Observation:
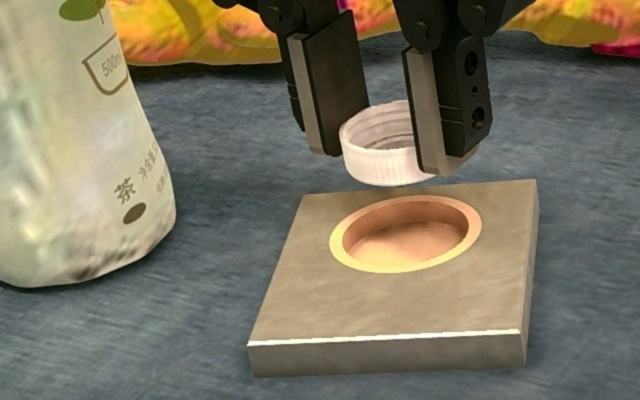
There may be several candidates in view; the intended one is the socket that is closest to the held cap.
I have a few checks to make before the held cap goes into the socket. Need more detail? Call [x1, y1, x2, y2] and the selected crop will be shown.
[330, 100, 550, 320]
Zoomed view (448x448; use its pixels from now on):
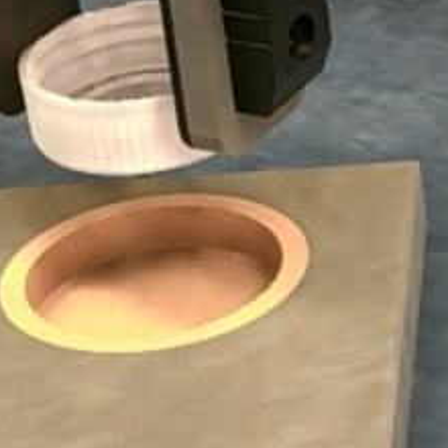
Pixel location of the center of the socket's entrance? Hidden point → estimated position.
[152, 269]
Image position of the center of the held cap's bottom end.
[147, 123]
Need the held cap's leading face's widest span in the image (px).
231 px
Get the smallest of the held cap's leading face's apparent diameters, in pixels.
102 px
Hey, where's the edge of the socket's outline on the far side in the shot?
[143, 209]
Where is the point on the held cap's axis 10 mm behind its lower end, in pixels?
[137, 59]
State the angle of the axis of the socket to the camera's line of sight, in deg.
61 degrees
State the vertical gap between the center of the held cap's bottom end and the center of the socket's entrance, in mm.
18.1 mm
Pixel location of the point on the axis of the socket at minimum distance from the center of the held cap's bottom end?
[133, 155]
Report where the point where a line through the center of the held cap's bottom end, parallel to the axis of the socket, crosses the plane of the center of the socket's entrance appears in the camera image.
[165, 237]
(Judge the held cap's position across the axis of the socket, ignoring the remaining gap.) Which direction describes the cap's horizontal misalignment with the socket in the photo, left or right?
Right
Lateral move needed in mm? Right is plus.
-2.5 mm
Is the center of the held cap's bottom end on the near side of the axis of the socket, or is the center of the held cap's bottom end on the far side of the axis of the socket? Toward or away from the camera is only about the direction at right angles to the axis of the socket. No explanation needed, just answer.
Far side
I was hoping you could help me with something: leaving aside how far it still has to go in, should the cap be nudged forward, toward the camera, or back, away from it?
forward
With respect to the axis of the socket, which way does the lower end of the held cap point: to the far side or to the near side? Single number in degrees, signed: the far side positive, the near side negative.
0
